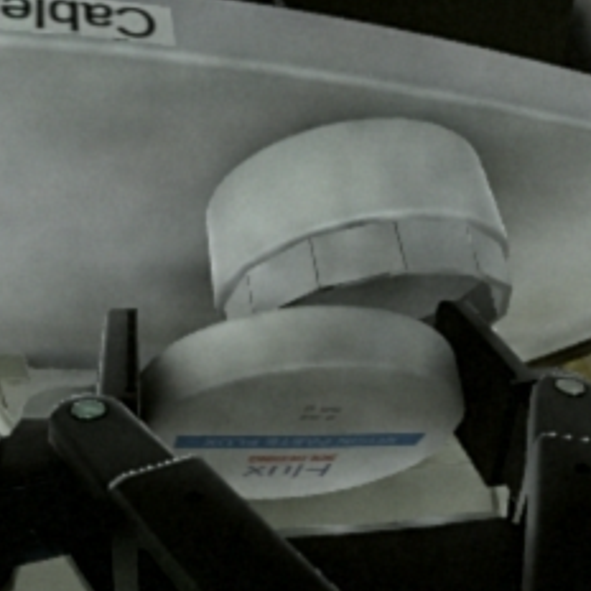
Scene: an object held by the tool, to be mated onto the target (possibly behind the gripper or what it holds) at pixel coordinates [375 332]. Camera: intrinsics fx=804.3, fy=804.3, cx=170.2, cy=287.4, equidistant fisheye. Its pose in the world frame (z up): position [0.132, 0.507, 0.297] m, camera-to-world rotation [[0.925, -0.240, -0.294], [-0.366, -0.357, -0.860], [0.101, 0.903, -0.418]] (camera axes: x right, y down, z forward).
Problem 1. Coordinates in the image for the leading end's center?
(294, 387)

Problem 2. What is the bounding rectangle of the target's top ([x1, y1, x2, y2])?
[234, 268, 512, 380]

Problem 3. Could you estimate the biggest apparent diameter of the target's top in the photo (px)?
284

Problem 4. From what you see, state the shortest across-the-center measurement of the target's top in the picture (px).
96

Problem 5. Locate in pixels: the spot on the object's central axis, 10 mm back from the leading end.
(300, 434)

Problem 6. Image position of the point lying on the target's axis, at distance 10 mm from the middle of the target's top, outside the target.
(384, 379)

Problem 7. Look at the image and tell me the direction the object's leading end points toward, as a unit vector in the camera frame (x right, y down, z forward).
[-0.04, -0.83, 0.55]

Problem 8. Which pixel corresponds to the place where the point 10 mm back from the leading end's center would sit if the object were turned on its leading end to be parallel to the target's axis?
(302, 436)

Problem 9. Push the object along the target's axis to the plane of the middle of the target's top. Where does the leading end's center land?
(288, 350)

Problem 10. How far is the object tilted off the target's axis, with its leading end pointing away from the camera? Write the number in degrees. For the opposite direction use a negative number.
+9

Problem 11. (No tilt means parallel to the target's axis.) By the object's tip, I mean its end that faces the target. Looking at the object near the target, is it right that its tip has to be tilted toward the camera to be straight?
Yes

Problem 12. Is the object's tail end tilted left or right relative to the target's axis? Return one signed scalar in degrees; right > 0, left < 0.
-1

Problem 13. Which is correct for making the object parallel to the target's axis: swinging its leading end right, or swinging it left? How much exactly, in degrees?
1 degree left

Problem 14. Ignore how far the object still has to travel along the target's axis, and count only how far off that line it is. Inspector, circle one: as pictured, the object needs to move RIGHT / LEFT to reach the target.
Right

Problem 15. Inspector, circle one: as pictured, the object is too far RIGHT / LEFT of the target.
Left

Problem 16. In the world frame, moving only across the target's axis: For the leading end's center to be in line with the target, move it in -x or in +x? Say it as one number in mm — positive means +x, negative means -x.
+17.7

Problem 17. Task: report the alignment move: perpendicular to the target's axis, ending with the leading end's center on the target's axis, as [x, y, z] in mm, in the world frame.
[17.7, -1.3, 0.0]

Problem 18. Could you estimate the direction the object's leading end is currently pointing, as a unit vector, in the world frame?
[0.00, -0.16, -0.99]

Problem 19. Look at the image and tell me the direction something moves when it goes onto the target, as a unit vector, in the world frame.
[0.00, 0.00, -1.00]
